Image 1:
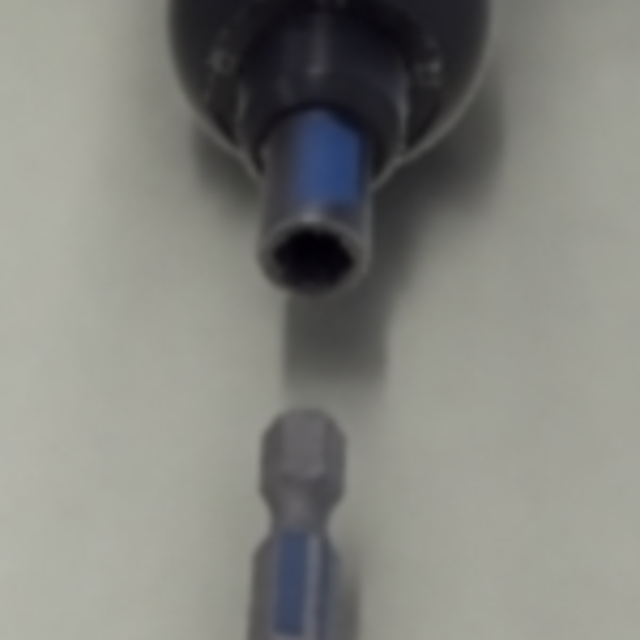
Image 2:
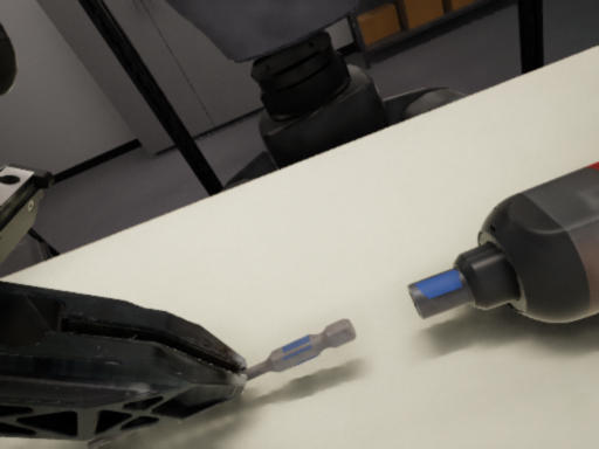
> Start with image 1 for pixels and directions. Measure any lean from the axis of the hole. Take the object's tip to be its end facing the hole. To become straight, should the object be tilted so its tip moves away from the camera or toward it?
It should be tilted so its tip moves away from the camera.

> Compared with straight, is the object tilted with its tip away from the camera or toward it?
It's tilted with its tip toward the camera.
